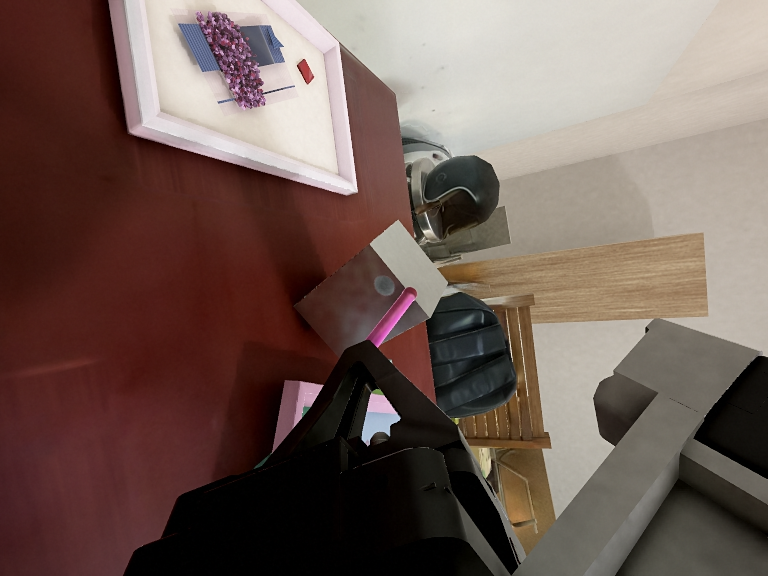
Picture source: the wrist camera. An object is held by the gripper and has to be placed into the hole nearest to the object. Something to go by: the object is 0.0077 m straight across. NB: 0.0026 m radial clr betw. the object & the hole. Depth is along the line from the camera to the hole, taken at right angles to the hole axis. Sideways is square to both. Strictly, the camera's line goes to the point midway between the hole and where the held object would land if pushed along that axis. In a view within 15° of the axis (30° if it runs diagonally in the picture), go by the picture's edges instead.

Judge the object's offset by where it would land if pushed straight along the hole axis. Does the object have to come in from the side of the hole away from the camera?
No
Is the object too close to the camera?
Yes.
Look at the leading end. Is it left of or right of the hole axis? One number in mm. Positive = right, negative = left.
14.5
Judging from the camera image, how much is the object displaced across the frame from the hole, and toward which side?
14.5 mm toward the right
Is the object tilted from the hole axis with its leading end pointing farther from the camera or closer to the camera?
closer
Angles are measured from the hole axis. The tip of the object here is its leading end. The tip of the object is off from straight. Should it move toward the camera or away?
away
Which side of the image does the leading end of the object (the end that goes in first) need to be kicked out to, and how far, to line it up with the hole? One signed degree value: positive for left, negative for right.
2°
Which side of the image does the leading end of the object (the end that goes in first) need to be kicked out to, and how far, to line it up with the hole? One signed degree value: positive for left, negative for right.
2°
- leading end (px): (412, 291)
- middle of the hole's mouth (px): (384, 285)
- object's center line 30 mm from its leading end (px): (381, 330)
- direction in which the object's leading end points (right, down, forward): [0.55, -0.65, 0.52]
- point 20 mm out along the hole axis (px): (370, 302)
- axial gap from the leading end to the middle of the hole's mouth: 12.8 mm
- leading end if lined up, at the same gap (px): (376, 295)
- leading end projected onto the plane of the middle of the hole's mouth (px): (419, 280)
